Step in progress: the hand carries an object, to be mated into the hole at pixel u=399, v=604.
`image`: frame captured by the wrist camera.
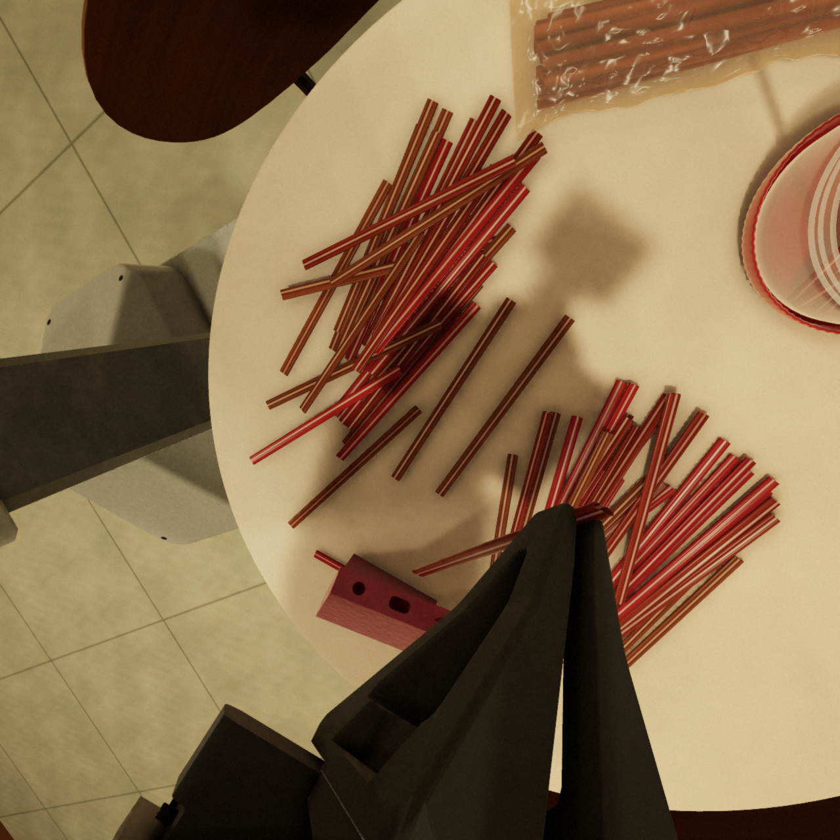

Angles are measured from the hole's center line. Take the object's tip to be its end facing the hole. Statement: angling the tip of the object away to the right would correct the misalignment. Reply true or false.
true

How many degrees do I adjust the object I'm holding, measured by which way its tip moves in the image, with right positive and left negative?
3°

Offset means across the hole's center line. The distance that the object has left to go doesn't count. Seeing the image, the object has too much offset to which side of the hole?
The right

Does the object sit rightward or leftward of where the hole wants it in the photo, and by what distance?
Rightward, 2 mm

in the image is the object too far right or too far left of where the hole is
too far right

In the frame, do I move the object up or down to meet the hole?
down

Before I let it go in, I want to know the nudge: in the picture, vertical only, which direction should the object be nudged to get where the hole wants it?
Down

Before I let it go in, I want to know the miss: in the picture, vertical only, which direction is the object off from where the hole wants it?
Up

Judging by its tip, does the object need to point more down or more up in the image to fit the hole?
down

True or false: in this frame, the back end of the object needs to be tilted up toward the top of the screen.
True
